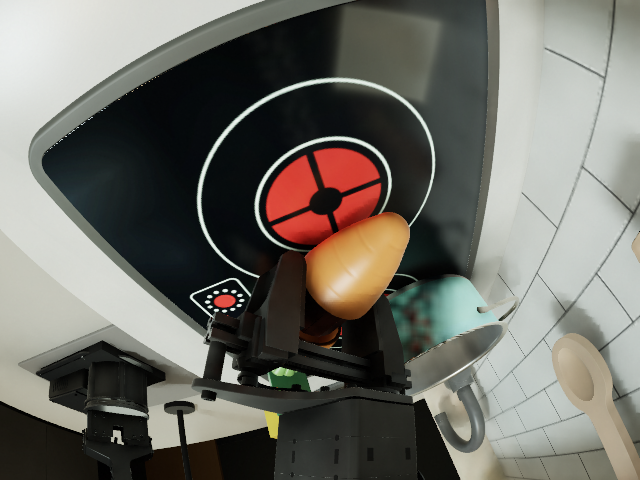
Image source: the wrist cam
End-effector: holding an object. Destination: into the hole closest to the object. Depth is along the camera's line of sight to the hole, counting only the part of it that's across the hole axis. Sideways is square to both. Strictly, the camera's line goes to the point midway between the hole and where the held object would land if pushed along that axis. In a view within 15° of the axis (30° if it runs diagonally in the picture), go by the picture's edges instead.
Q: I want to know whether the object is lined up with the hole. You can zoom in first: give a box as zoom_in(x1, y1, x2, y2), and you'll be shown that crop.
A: zoom_in(220, 150, 450, 380)
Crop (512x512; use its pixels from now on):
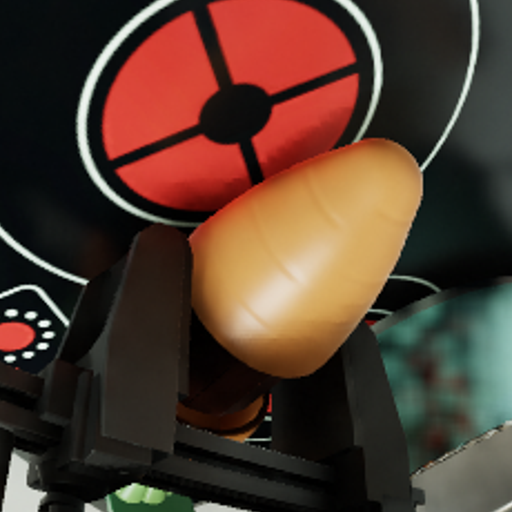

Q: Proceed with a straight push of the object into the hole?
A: Not yet. Tilt the object's tail end 8° left, pivoting on its leading end. Shift the object 2.3 mm right and 1.6 mm to the far side. Then guide it straight in.

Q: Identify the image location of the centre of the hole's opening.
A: (201, 368)

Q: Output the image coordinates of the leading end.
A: (199, 353)

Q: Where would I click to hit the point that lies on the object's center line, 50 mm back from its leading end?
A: (347, 214)

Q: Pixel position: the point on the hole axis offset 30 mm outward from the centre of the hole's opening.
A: (266, 283)

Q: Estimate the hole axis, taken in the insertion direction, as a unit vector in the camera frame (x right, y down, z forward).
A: [-0.46, 0.72, 0.52]

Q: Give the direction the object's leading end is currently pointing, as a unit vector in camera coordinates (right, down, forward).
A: [-0.56, 0.63, 0.53]

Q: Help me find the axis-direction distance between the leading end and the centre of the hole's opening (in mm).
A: 4.7 mm

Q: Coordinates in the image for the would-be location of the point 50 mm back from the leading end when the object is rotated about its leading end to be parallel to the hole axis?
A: (318, 191)

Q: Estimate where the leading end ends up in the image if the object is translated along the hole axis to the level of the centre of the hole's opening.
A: (190, 365)
